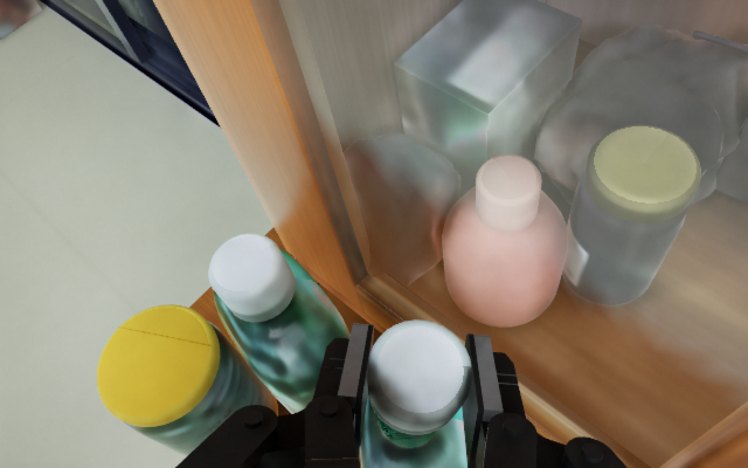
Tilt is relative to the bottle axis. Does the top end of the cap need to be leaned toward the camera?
No

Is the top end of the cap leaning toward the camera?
Yes

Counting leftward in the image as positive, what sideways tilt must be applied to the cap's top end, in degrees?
6°

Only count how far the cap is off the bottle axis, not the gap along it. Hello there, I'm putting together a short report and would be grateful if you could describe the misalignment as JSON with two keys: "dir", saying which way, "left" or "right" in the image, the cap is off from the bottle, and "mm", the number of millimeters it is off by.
{"dir": "right", "mm": 5.1}

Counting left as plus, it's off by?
-5.1 mm
